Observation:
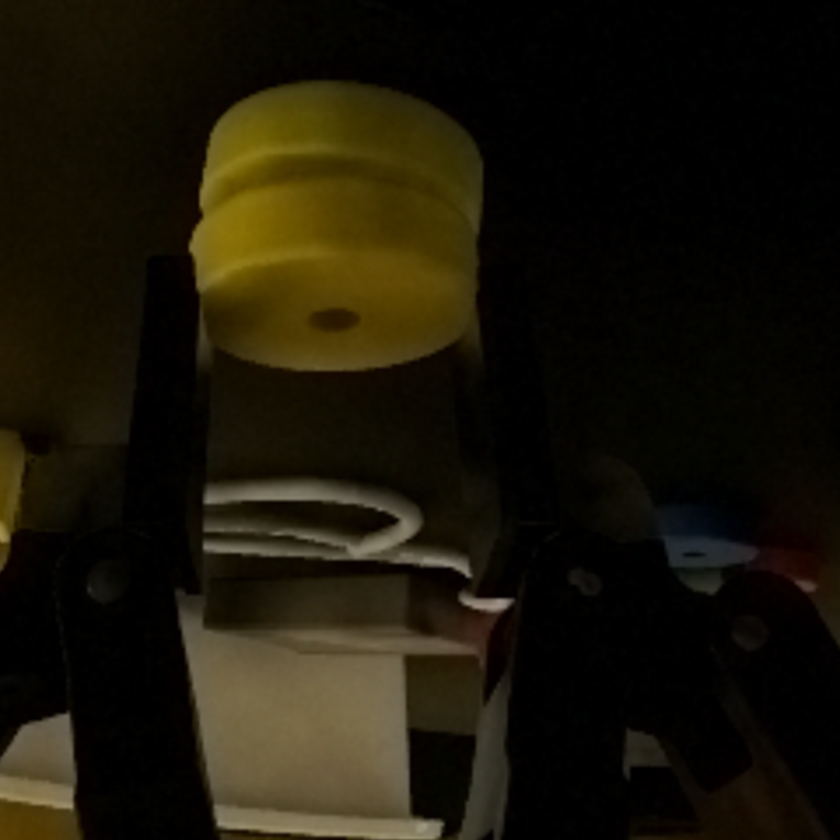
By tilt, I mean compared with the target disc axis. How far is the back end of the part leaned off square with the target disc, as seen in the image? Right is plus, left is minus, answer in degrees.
7°
